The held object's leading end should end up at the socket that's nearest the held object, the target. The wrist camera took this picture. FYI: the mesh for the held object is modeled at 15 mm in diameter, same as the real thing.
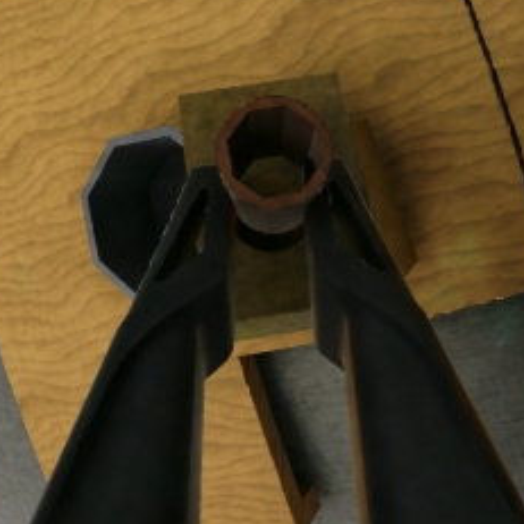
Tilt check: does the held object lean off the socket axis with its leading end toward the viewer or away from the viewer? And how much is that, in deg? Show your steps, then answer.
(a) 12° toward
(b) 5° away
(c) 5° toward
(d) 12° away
Leading end at (273, 190)
30 mm back along its center line: (274, 151)
If it were straight, that would be at (275, 106)
The difference has a component of 42.7 px toward the viewer
At about 6.98 px/mm, that's 42.7 / 6.98 = 6.1 mm
Its back end leans asin(6.1 / 30) = 12° that way, so its leading end points away from the viewer
Answer: d

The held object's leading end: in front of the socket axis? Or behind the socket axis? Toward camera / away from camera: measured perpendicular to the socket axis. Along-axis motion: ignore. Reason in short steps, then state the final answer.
Leading end at (273, 190), socket at (270, 211)
Gap along the axis ≈ 16.4 mm
Pushed straight in, it lands at (272, 220)
Its miss has a component of 9.3 px toward the viewer
Scale that way ≈ 4.85 px/mm
Offset = 9.3 / 4.85 = 1.9 mm
Answer: in front

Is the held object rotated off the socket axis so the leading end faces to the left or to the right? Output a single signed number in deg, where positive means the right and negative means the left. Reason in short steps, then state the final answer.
Leading end at (273, 190)
30 mm back along its center line: (274, 151)
If it were straight, that would be at (275, 106)
The difference has a component of 0.2 px to the left
At about 7.82 px/mm, that's 0.2 / 7.82 = 0.0 mm
Its back end leans asin(0.0 / 30) = 0° that way
Answer: 0

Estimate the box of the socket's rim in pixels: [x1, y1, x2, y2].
[228, 172, 312, 251]

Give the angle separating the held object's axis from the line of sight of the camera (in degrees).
9°

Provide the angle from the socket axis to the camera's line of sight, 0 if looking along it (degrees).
19°

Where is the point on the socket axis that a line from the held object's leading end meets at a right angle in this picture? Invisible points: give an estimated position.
(271, 179)
